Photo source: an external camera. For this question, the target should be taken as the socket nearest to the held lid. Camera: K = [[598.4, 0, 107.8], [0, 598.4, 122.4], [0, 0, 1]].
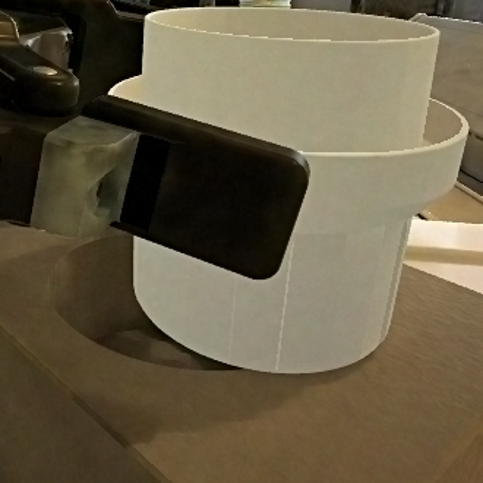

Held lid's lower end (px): (255, 294)
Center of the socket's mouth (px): (181, 286)
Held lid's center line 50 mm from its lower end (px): (276, 89)
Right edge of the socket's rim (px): (321, 309)
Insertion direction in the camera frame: [-0.06, 0.97, 0.22]
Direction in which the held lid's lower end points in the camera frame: [-0.02, 0.96, 0.28]
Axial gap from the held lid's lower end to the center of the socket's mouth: 3.1 mm
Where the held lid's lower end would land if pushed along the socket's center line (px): (253, 305)
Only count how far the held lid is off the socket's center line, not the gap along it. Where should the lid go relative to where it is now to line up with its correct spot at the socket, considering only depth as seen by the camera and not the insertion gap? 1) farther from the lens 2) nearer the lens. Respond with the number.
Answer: 1
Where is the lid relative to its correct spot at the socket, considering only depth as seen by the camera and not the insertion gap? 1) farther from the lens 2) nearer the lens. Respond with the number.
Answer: 2
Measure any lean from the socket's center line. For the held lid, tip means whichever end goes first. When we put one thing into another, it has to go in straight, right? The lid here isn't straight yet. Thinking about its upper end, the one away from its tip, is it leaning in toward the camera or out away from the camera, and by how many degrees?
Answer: In toward the camera, 4 degrees.
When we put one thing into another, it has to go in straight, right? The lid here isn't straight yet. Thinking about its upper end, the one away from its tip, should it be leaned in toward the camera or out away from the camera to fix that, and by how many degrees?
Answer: Out away from the camera, 4 degrees.
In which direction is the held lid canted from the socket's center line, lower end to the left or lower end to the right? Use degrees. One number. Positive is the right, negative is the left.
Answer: 1
